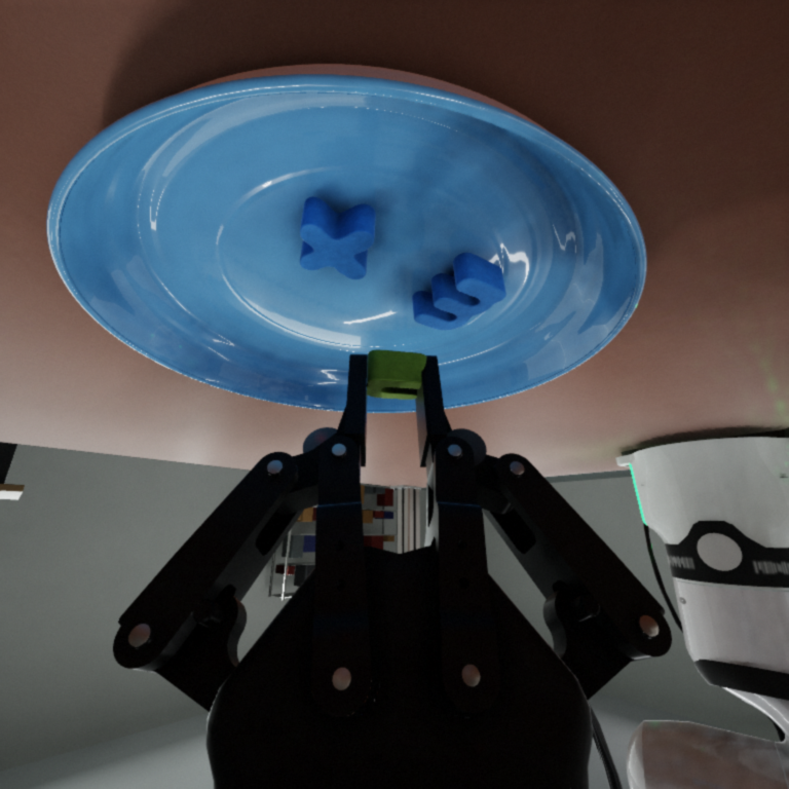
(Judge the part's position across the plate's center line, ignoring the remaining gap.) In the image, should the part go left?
Yes
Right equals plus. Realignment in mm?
-13.0 mm
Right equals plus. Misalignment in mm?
13.0 mm
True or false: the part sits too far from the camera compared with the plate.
False
